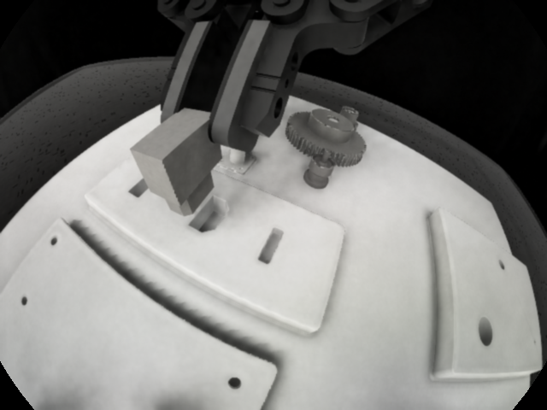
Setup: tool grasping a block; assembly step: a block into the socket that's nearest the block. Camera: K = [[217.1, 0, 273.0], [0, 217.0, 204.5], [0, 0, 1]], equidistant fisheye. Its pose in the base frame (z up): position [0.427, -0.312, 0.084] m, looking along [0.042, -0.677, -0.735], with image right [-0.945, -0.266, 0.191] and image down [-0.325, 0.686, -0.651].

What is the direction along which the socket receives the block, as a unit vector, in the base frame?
[0.00, 0.00, -1.00]
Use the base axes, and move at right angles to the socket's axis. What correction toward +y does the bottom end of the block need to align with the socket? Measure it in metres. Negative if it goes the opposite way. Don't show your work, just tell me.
-0.0072
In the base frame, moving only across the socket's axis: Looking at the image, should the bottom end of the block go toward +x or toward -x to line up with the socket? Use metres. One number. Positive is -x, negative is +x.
0.0025
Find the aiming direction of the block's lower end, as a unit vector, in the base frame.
[-0.12, -0.10, -0.99]
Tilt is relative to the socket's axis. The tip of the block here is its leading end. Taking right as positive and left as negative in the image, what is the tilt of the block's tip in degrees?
9°
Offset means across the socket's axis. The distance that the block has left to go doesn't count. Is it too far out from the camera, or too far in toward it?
Too far in toward the camera, 4.9 mm.
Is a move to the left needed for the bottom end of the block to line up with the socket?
No
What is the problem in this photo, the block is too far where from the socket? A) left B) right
A
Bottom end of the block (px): [194, 195]
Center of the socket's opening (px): [211, 214]
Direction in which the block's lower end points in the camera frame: [-0.05, 0.61, 0.79]
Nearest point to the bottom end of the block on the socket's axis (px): [210, 184]
